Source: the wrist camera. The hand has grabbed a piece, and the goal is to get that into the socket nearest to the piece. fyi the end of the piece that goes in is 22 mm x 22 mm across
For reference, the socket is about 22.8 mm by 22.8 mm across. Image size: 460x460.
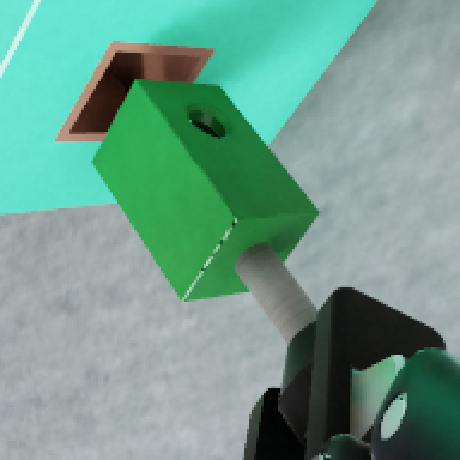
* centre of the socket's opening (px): (136,94)
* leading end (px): (156,122)
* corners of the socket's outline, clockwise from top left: (116,51), (201,57), (152,132), (68,133)
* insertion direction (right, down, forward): [-0.54, -0.74, 0.40]
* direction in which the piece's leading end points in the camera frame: [-0.55, -0.69, 0.47]
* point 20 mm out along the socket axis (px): (182,164)
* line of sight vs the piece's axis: 53°
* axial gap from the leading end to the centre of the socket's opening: 8.5 mm
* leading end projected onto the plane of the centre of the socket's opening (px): (136,93)
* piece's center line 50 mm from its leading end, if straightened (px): (286,316)
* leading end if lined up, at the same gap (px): (155,123)

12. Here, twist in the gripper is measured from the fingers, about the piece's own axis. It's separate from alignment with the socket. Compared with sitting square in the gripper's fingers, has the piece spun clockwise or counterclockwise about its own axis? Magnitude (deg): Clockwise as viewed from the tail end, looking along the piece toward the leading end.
0°

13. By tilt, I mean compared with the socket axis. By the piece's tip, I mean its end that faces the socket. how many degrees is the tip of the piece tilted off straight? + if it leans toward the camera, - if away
-5°

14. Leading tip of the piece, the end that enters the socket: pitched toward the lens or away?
Away

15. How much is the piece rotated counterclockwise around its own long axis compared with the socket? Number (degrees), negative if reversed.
0
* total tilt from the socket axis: 5°
